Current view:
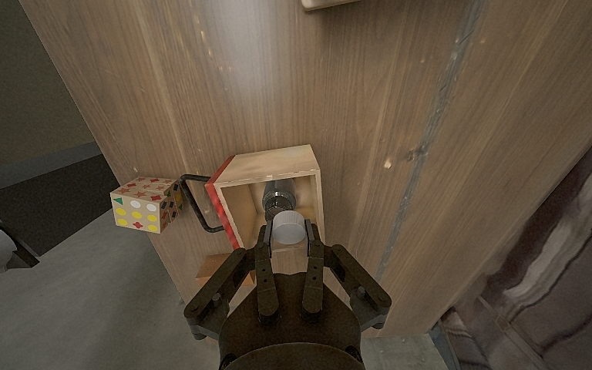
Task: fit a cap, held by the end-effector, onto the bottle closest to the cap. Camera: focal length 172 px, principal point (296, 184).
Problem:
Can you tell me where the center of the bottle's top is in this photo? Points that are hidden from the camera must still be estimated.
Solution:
(278, 217)
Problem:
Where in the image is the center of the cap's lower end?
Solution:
(288, 221)
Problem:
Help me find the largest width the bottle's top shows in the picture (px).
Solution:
27
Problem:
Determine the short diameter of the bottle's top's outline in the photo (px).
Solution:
21
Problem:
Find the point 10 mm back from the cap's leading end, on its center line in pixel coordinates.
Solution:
(288, 228)
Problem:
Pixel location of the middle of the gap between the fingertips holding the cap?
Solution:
(289, 229)
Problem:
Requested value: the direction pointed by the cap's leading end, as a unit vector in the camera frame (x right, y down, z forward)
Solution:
[-0.05, -0.60, 0.80]
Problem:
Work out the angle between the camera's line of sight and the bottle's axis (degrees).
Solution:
40
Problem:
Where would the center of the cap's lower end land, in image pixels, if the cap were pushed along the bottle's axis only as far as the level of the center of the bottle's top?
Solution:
(288, 217)
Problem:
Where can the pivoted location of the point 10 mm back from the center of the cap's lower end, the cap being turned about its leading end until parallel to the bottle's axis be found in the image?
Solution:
(288, 227)
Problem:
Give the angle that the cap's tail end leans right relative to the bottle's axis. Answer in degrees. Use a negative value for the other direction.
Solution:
+1
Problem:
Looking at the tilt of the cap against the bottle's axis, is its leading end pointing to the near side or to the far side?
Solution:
near side
